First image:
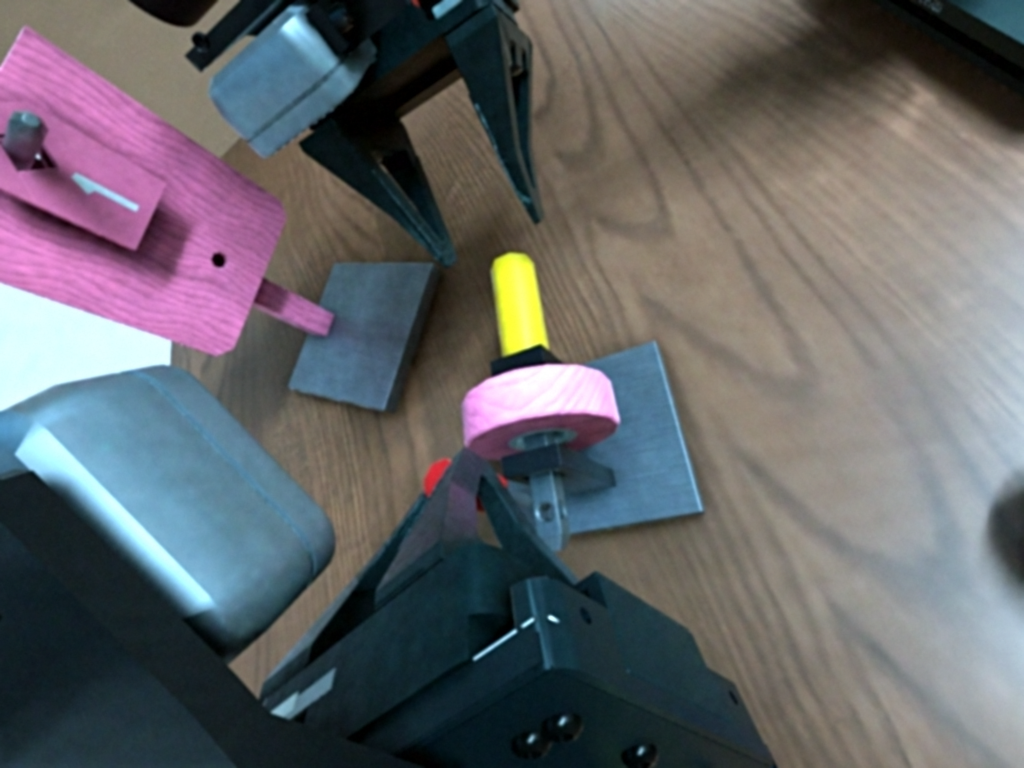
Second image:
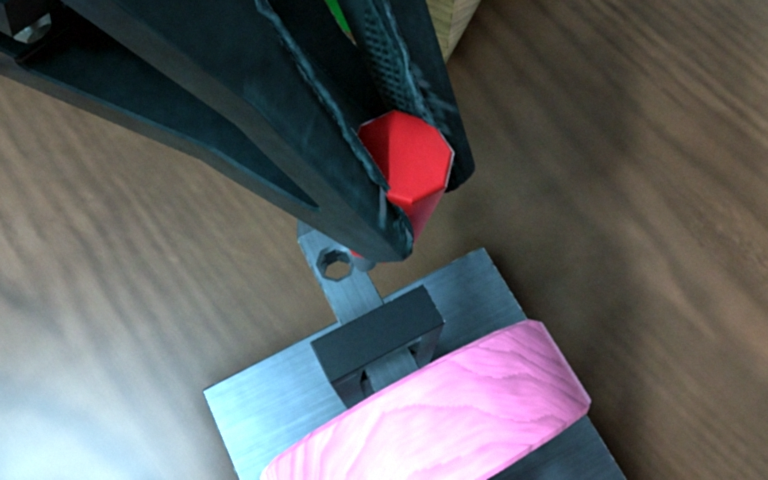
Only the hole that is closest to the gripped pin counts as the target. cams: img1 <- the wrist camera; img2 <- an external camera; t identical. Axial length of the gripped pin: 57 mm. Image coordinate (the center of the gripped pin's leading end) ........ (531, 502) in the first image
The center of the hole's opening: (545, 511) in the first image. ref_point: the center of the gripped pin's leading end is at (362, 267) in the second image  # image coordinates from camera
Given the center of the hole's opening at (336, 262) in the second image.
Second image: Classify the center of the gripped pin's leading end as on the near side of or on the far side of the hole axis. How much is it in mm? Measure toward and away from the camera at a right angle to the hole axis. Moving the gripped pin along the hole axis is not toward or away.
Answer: near side, 3.1 mm
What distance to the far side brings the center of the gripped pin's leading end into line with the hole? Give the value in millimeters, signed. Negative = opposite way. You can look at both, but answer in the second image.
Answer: 3.1
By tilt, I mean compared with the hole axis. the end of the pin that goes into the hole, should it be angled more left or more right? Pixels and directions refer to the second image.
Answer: right
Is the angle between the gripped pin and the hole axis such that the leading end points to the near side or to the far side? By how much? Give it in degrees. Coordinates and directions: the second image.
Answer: far side, 2°
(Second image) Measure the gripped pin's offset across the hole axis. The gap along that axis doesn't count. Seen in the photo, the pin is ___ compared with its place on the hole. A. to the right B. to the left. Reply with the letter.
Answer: A
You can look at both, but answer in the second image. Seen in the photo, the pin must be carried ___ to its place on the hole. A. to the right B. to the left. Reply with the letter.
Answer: B
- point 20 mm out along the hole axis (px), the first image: (524, 508)
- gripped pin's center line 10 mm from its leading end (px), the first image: (518, 499)
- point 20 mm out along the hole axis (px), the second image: (328, 233)
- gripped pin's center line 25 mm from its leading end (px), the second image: (376, 229)
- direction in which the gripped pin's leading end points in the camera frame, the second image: [-0.14, 0.34, 0.93]
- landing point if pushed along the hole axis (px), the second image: (362, 270)
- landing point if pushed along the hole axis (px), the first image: (534, 502)
